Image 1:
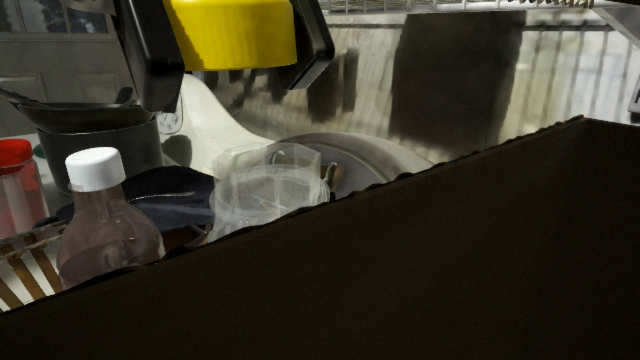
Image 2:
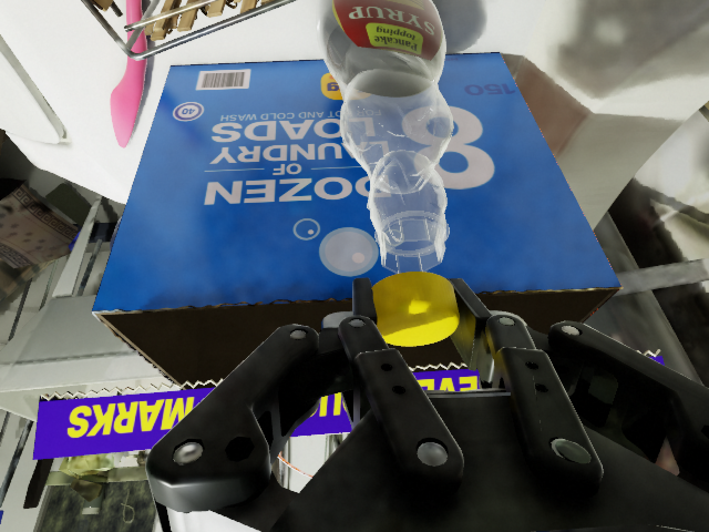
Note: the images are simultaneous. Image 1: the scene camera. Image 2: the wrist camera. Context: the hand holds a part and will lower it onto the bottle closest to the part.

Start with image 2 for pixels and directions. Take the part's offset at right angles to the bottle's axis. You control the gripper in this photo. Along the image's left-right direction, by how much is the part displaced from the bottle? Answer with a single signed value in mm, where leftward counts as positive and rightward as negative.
+3.7 mm
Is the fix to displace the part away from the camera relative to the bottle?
Yes
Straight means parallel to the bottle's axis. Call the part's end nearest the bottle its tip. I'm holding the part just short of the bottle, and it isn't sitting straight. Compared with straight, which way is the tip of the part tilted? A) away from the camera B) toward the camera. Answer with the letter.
A
